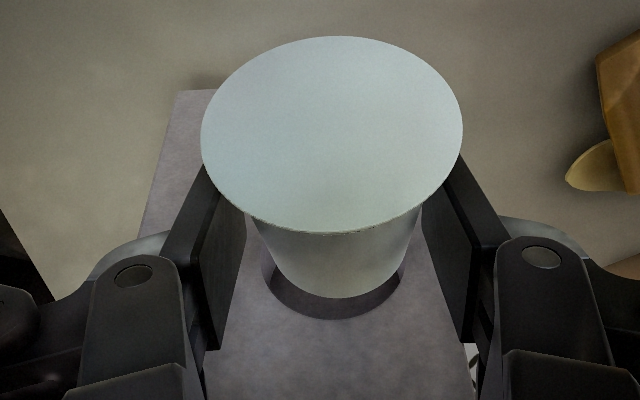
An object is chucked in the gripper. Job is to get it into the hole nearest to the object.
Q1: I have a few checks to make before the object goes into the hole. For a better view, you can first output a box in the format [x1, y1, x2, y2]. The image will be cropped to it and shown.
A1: [140, 0, 490, 350]
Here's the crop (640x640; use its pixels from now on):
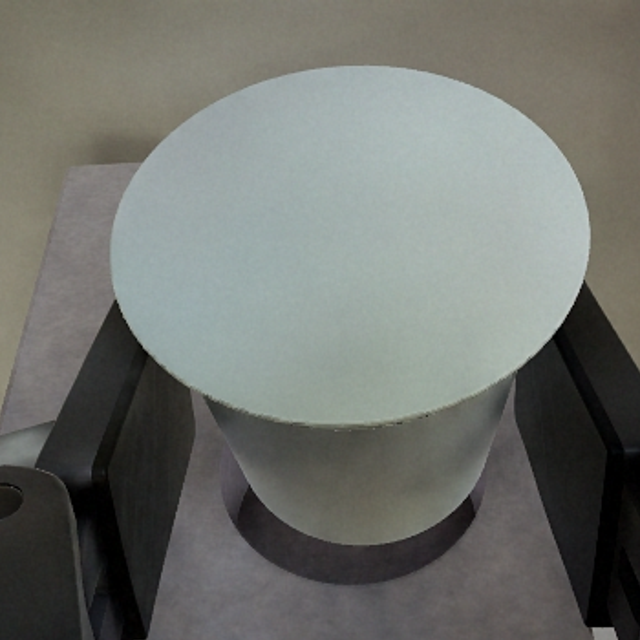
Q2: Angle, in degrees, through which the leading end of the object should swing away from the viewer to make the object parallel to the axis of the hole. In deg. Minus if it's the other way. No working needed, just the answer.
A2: -6
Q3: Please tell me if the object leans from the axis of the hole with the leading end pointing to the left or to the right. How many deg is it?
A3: 1° right
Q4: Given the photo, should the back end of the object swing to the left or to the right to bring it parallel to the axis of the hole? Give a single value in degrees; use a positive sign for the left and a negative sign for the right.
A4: -1
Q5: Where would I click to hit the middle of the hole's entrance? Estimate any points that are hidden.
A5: [352, 461]
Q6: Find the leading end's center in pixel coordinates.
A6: [362, 427]
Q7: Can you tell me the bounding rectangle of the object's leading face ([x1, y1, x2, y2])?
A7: [237, 326, 490, 546]
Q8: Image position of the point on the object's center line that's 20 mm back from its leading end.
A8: [356, 350]
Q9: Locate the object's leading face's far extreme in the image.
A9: [356, 325]
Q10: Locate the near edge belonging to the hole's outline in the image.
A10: [357, 585]
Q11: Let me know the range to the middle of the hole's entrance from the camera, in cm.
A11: 13.7 cm
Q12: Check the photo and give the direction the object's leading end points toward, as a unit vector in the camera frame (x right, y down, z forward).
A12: [0.07, 0.56, 0.83]
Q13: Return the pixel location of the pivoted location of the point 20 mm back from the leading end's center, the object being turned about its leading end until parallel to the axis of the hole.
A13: [358, 337]
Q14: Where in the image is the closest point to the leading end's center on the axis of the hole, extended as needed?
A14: [350, 428]
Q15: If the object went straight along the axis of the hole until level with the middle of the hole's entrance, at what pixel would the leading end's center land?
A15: [363, 460]
